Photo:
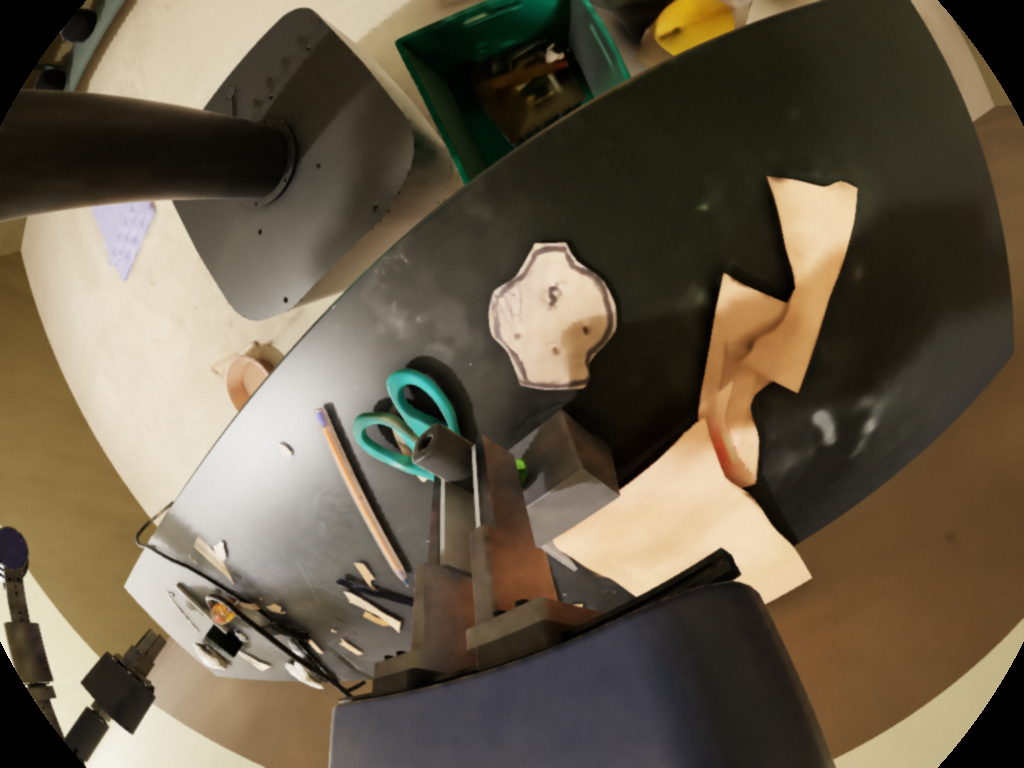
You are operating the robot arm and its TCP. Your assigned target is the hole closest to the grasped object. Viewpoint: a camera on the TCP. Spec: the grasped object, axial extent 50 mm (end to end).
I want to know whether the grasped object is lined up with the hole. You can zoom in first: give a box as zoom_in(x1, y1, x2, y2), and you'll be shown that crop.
zoom_in(390, 400, 570, 580)
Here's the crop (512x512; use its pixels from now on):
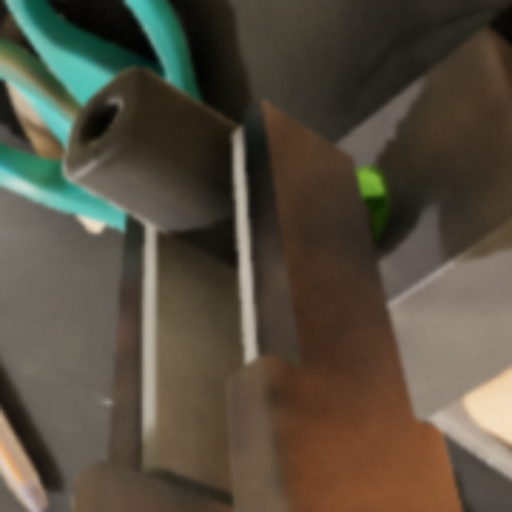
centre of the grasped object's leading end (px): (332, 254)
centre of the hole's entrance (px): (341, 225)
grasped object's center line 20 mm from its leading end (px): (246, 204)
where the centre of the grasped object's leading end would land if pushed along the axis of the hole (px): (348, 263)
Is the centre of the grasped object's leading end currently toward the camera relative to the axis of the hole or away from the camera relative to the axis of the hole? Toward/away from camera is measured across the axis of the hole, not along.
toward
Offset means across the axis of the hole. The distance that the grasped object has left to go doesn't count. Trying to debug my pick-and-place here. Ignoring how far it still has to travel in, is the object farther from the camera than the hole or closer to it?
Closer
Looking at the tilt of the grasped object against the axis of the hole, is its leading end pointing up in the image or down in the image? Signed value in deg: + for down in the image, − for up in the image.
-1
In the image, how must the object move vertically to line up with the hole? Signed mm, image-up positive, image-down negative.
+5.0 mm
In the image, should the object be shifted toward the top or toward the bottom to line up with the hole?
Toward the top
